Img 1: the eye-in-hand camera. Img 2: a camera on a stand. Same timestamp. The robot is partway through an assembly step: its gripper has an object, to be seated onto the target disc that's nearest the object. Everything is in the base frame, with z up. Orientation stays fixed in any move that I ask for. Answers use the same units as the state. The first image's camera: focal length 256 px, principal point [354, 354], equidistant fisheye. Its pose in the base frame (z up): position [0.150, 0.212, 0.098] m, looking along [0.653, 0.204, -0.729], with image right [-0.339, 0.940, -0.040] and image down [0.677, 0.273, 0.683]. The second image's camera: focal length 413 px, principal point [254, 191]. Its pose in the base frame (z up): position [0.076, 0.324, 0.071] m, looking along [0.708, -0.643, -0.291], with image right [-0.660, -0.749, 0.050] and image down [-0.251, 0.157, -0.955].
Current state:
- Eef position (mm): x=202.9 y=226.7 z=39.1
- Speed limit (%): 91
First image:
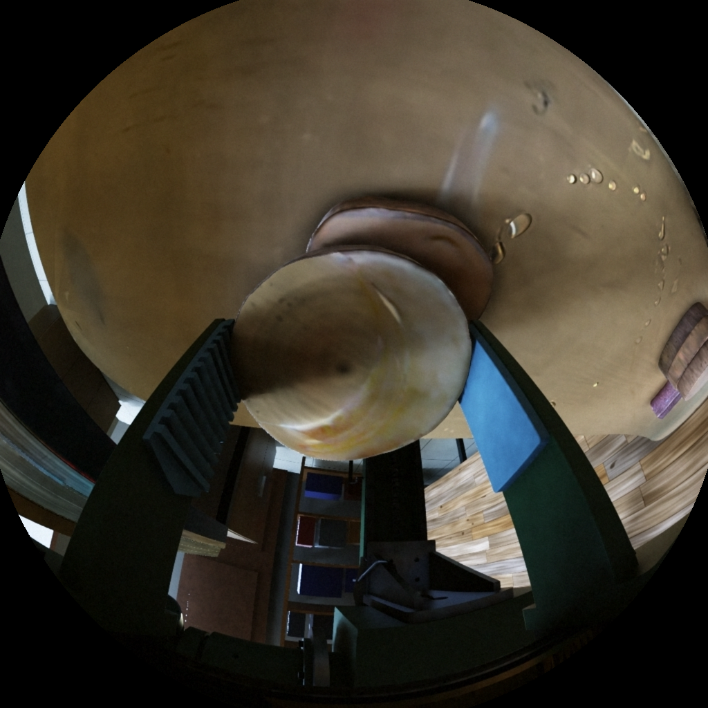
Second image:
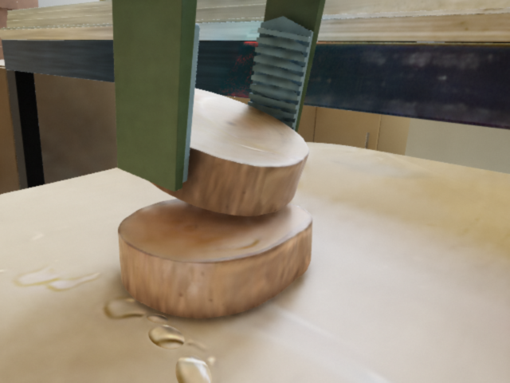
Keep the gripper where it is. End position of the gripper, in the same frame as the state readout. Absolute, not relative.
x=202.9 y=226.7 z=39.1

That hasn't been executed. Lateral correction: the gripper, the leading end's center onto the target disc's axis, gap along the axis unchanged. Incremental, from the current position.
x=-22.4 y=10.7 z=0.0
